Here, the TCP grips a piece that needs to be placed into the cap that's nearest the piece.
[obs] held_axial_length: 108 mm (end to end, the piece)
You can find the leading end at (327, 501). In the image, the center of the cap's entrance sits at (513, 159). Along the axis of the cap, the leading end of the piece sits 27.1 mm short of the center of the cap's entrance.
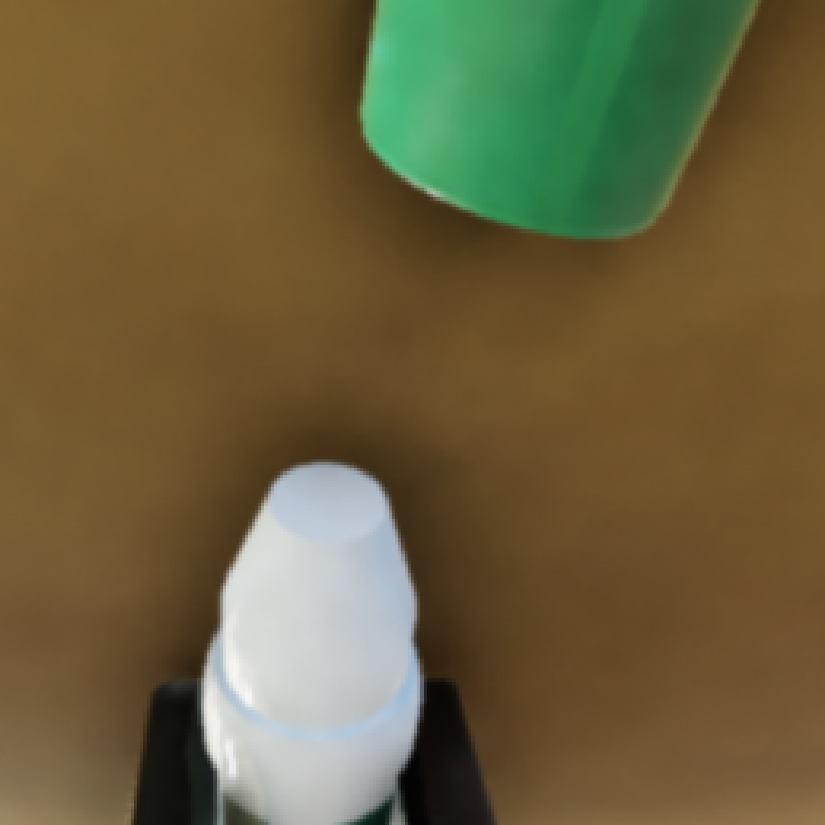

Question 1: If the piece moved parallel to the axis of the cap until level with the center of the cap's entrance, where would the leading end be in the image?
(428, 128)
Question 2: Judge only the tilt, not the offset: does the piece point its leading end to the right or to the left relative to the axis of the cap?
left
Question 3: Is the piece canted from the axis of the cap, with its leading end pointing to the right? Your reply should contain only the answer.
no
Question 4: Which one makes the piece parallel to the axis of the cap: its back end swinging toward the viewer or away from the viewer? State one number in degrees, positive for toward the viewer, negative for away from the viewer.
0
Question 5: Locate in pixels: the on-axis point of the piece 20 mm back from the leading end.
(312, 683)
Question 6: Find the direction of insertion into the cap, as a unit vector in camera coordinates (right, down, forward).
[0.18, -0.79, -0.59]
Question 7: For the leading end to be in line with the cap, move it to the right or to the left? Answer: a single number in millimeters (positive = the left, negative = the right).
-5
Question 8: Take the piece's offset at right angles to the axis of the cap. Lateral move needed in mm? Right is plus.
5 mm
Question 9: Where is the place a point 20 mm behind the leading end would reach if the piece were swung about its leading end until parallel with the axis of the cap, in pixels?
(279, 674)
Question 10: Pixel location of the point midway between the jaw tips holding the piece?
(302, 750)
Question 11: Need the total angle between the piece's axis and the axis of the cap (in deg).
8
